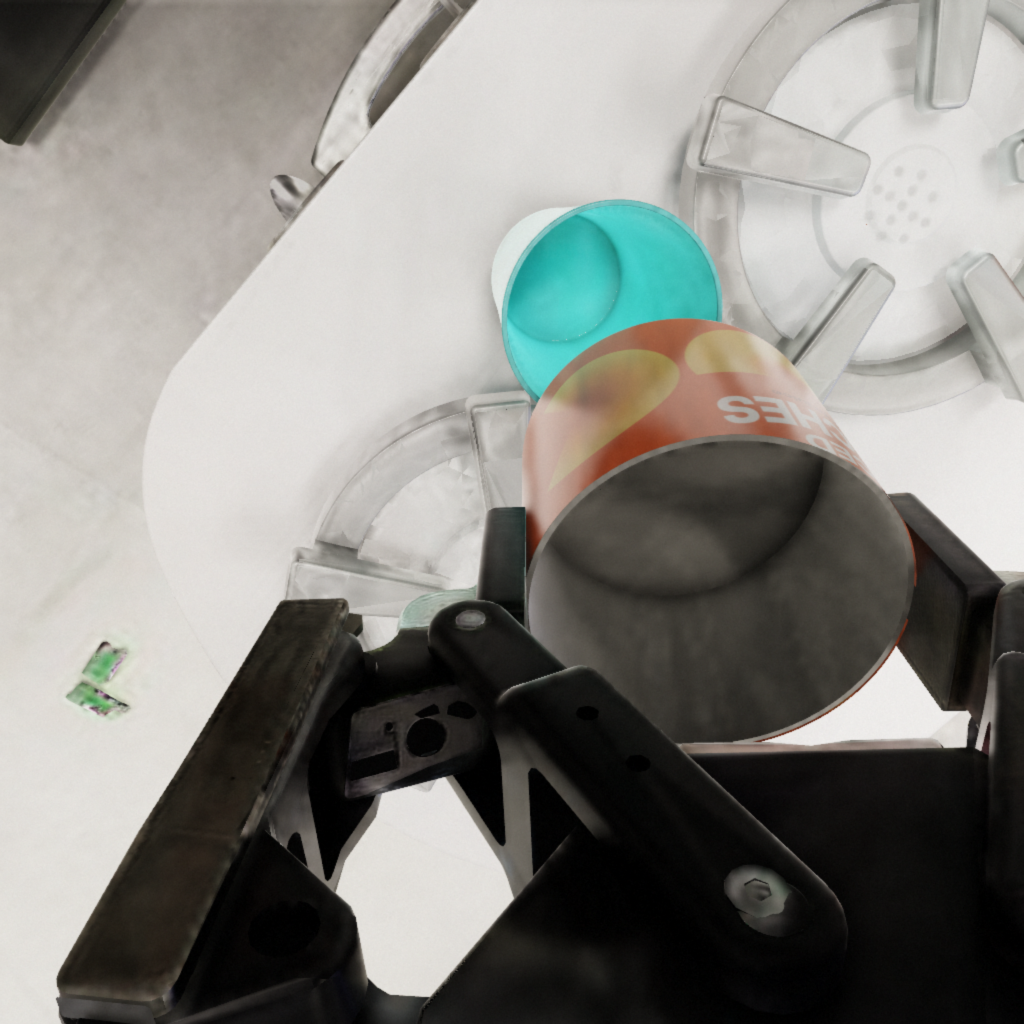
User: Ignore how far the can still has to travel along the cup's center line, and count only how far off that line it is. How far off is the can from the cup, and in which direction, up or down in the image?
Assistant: 30 mm down
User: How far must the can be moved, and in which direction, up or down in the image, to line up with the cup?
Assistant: 30 mm up
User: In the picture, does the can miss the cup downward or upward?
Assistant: It misses downward in the picture.
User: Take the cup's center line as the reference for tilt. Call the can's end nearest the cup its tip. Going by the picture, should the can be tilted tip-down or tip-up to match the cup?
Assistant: tip-down
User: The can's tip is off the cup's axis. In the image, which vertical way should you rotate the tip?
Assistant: Down
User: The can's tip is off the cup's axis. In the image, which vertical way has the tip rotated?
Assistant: Up
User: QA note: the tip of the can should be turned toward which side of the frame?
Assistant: Left
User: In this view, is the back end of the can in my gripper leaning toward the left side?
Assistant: Yes
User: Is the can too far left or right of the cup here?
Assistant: right
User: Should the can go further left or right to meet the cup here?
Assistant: left
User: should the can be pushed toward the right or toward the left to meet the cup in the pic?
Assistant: toward the left
